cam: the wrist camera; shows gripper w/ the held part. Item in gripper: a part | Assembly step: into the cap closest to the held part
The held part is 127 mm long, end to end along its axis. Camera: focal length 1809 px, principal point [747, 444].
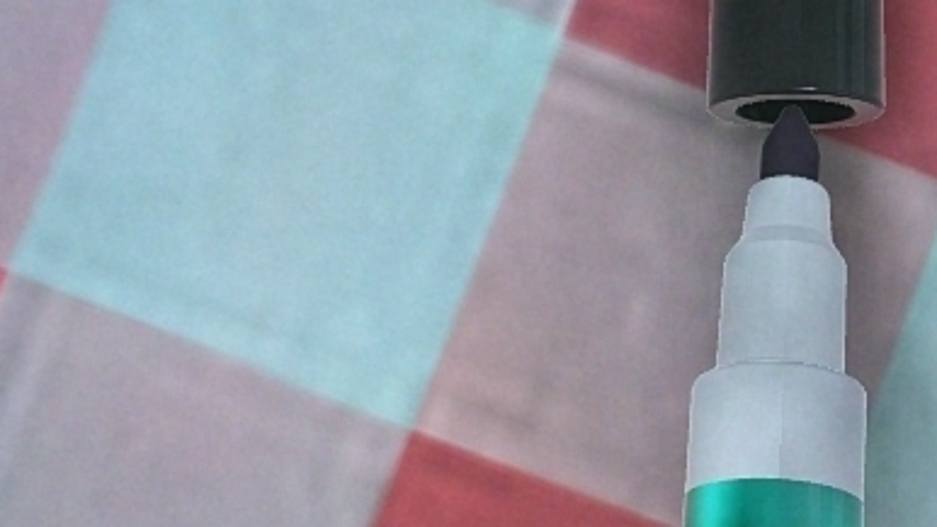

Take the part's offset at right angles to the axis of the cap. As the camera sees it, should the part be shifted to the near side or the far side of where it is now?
the far side
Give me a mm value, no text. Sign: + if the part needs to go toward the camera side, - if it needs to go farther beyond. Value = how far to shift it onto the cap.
-7.1
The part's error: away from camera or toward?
Toward the camera.
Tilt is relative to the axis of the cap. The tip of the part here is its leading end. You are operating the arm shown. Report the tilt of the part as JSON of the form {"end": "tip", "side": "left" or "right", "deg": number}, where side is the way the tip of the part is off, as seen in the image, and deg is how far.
{"end": "tip", "side": "right", "deg": 1.6}
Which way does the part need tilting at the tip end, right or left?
Left
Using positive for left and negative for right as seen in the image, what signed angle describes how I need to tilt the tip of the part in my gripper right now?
1.6°
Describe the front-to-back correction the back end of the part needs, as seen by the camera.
Leaning away from the camera
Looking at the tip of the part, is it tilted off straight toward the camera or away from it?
Away
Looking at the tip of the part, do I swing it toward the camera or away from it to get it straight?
Toward
